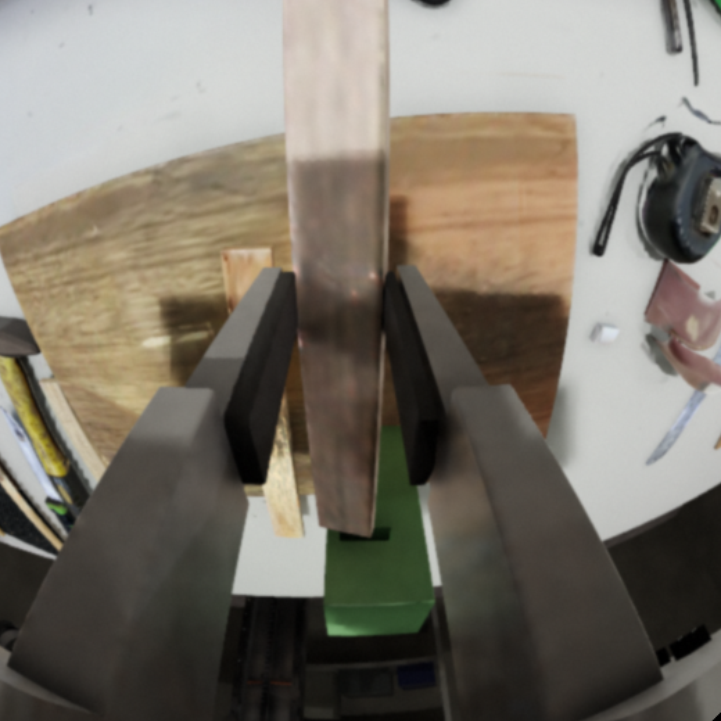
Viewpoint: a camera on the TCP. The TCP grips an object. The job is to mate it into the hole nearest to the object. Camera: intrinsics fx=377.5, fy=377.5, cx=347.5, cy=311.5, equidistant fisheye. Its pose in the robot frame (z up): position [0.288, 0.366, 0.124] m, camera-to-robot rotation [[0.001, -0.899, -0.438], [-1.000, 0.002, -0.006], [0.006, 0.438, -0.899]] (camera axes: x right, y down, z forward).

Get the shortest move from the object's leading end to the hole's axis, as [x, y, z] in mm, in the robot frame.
[0.0, -7.4, -2.4]
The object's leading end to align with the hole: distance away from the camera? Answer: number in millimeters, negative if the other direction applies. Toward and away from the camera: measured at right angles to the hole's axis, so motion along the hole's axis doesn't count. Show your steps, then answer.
Leading end at (346, 526), hole at (365, 534)
Gap along the axis ≈ 10.0 mm
Pushed straight in, it lands at (346, 539)
Its miss has a component of 5.9 px toward the camera
Scale that way ≈ 2.14 px/mm
Offset = 5.9 / 2.14 = 2.8 mm
Answer: 2.8
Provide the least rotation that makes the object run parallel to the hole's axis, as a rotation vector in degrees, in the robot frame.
[0, 0, -1]
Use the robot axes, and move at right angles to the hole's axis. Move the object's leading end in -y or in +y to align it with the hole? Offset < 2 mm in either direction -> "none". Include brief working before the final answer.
Move right ≈ 7.3 mm, along [0.00, -1.00, 0.05]
Move away from the camera ≈ 2.8 mm, along [0.00, -0.05, -1.00]
y: 7.3 × -1.0 + 2.8 × -0.05 = -7.4 mm
Answer: -y
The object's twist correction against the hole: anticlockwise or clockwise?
The twist correction is anticlockwise.
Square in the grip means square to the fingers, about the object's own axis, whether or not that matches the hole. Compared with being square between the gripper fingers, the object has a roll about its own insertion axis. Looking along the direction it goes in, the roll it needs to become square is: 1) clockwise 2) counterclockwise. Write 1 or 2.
2
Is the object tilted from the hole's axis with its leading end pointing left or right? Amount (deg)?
1° right
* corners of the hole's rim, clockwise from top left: (339, 527), (391, 527), (392, 540), (339, 541)
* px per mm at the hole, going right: 2.6
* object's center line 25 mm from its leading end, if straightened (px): (346, 486)
